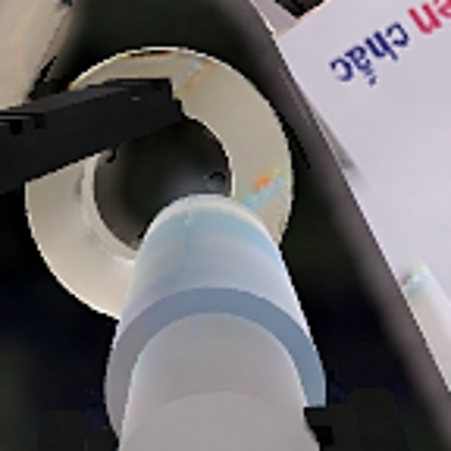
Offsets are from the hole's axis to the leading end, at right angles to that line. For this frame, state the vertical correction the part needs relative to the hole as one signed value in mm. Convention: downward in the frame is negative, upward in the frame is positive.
+11 mm
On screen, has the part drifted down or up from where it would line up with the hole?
Down
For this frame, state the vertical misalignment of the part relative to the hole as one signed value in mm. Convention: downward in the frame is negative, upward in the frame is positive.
-11 mm
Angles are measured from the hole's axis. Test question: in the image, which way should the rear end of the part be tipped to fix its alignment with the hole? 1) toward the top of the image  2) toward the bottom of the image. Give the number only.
1
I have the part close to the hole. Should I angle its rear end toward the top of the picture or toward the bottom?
Top
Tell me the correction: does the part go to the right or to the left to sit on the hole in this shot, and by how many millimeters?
To the left, 9 millimeters
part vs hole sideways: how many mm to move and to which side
9 mm, left
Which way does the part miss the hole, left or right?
right
